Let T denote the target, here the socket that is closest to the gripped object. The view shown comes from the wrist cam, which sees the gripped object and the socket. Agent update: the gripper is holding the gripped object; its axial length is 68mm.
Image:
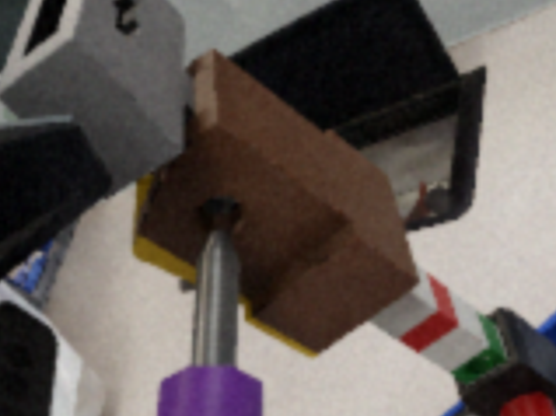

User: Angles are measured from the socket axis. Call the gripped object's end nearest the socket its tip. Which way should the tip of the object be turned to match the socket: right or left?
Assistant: Left
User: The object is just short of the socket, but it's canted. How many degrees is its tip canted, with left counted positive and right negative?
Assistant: -5°
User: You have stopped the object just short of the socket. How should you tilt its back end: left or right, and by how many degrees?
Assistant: Right, 5°
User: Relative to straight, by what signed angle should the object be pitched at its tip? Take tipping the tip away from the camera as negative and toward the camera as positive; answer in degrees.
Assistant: -7°
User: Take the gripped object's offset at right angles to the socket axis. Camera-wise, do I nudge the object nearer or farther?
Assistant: nearer
